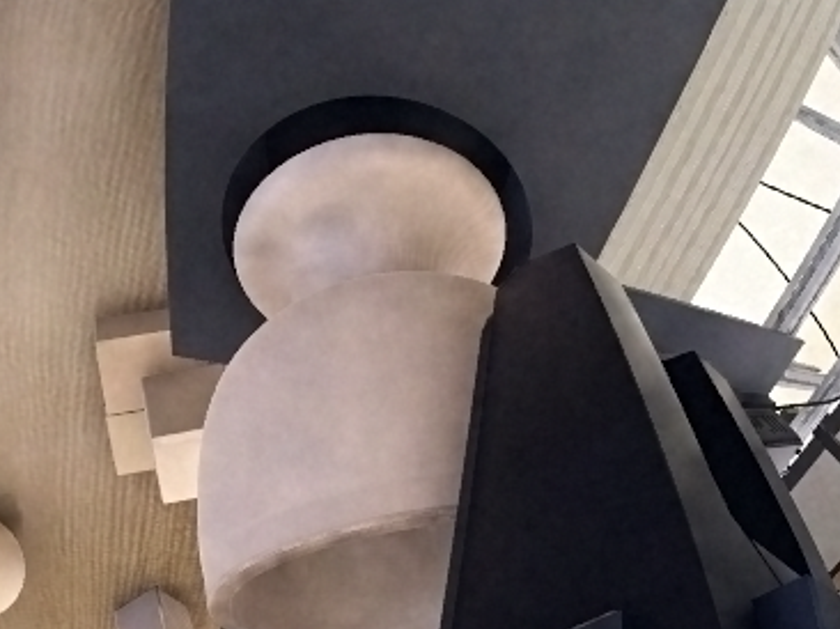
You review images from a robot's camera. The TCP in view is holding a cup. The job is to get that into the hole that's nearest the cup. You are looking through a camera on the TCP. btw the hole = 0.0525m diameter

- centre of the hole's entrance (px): (374, 241)
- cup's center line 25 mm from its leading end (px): (389, 366)
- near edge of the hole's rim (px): (397, 97)
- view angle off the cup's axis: 41 deg
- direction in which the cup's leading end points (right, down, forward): [-0.14, -0.85, 0.51]
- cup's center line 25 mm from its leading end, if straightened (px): (354, 352)
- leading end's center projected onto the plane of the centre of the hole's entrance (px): (372, 230)
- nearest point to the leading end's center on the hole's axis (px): (372, 257)
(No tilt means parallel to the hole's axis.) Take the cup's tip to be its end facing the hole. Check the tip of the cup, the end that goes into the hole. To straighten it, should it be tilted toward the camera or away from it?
Away from it
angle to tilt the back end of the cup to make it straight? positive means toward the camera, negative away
+5°
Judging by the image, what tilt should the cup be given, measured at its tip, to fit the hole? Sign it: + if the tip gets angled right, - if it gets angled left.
11°
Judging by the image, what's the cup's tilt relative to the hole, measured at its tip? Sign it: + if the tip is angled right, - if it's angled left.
-11°
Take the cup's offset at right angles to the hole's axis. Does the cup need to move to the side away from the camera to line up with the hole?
Yes
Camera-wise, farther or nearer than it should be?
Nearer
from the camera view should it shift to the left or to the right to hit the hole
to the right
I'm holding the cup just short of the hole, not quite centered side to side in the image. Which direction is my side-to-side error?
Leftward.
